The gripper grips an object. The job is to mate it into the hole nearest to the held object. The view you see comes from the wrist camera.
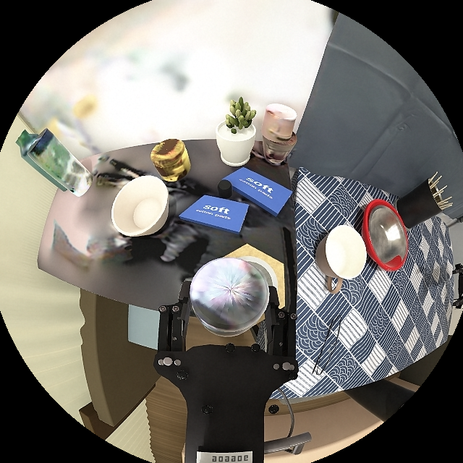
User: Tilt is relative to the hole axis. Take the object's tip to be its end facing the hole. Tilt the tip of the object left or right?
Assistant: Right

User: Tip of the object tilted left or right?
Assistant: Left

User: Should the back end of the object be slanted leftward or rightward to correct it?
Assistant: It should be slanted leftward.

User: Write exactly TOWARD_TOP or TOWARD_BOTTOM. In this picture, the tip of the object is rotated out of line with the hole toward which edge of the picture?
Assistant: TOWARD_BOTTOM

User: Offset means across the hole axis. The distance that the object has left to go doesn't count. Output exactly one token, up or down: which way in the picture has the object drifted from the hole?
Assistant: down

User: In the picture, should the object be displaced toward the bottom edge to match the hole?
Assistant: No

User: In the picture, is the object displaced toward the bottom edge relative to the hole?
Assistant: Yes

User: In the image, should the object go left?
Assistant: No
